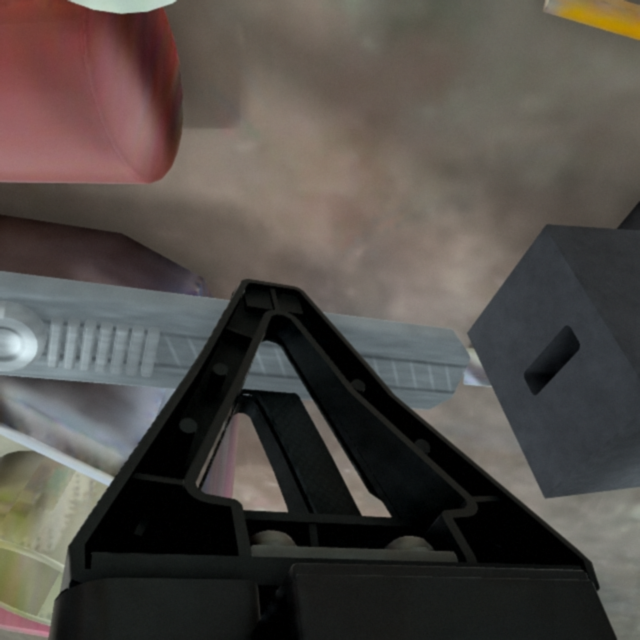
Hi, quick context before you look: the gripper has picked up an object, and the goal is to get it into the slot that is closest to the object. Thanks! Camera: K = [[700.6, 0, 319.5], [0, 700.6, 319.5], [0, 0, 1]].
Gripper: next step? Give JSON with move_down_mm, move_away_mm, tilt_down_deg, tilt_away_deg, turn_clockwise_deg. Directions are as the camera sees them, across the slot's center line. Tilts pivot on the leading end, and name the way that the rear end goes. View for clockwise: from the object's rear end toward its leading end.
{"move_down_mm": -2.0, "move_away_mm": -0.1, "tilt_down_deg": 7, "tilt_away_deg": -3, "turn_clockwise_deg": 17}
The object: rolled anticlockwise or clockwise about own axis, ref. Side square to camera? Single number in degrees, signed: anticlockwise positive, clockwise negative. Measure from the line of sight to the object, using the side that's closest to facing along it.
-34
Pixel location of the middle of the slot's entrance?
(550, 361)
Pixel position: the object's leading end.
(458, 372)
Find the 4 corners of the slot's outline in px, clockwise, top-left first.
(567, 322), (581, 346), (534, 397), (522, 374)
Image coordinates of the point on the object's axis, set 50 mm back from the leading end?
(257, 350)
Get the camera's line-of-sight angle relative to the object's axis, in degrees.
59°
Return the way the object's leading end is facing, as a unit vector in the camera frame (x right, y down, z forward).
[0.93, 0.12, 0.34]
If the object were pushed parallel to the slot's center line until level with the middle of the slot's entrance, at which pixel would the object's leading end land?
(550, 369)
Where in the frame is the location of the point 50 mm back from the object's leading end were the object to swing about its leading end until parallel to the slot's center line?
(259, 378)
